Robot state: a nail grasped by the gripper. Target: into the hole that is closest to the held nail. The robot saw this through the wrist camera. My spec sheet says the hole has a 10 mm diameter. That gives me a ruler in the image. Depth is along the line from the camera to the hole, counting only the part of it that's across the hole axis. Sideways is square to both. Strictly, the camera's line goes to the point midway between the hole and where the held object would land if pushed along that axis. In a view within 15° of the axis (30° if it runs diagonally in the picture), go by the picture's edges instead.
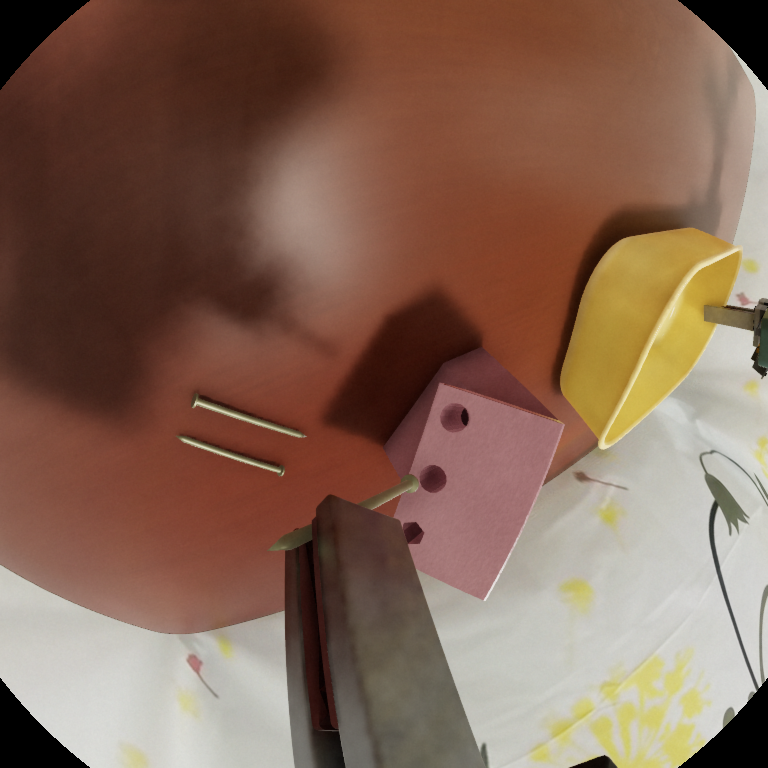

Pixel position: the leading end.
(410, 483)

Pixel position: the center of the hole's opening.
(432, 479)

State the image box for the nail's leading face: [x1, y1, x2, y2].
[401, 474, 419, 492]

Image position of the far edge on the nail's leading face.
(402, 487)

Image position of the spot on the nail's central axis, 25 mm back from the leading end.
(370, 503)

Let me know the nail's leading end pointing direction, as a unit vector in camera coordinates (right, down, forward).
[0.46, 0.06, 0.88]

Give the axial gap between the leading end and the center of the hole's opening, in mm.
13.5

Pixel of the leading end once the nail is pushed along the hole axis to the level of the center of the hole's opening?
(425, 476)

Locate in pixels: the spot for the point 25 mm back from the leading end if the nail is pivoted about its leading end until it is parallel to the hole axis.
(370, 501)

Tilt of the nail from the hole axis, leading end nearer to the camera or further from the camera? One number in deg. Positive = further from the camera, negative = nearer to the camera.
-1

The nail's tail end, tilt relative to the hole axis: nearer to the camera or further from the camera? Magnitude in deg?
1° further

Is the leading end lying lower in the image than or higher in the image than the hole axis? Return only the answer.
Higher

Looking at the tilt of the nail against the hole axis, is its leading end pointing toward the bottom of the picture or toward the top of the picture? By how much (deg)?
1° up

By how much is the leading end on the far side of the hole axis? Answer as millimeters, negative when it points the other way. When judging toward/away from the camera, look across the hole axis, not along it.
2.0

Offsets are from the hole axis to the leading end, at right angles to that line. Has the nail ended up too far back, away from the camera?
Yes

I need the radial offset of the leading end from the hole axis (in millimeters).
3.0
